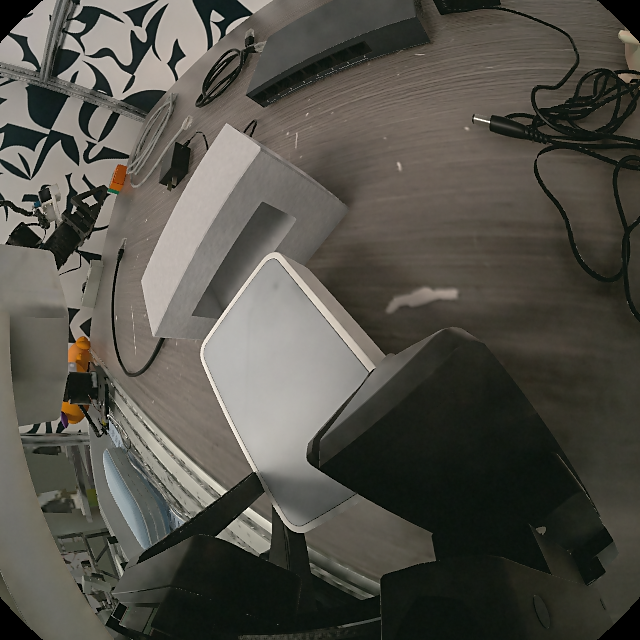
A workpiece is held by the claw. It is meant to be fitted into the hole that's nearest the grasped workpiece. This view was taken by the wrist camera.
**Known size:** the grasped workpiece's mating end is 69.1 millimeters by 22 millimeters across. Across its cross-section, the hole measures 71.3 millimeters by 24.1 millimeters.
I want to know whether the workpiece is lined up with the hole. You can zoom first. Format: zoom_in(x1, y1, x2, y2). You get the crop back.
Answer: zoom_in(110, 70, 440, 400)
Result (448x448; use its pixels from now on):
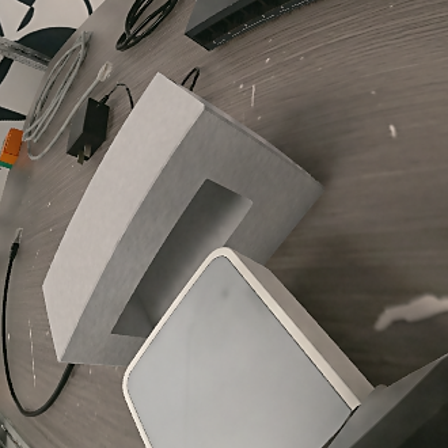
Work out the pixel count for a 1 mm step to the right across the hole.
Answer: 2.7
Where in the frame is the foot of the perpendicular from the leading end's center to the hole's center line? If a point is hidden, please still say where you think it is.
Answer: (192, 293)
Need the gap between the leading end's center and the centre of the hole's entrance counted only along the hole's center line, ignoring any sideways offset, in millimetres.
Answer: 14.3 mm
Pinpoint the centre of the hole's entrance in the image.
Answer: (177, 269)
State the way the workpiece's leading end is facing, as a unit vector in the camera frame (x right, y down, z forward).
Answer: [-0.53, -0.67, 0.52]
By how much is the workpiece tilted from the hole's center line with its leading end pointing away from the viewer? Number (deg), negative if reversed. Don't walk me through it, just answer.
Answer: 3.4
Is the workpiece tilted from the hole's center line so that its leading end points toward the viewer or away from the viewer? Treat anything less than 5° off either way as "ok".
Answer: ok
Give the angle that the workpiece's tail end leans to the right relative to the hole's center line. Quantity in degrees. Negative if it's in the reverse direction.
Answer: 1.4
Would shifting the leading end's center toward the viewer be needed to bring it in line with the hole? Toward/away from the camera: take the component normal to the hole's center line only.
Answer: yes
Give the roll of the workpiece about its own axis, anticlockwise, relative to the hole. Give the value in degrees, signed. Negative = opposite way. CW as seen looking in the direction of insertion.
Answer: -5.9
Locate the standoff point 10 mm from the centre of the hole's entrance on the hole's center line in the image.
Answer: (187, 286)
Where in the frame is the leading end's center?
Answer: (185, 321)
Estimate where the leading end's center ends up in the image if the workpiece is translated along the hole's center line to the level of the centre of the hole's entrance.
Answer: (171, 296)
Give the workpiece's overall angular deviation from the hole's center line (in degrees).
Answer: 3.7°
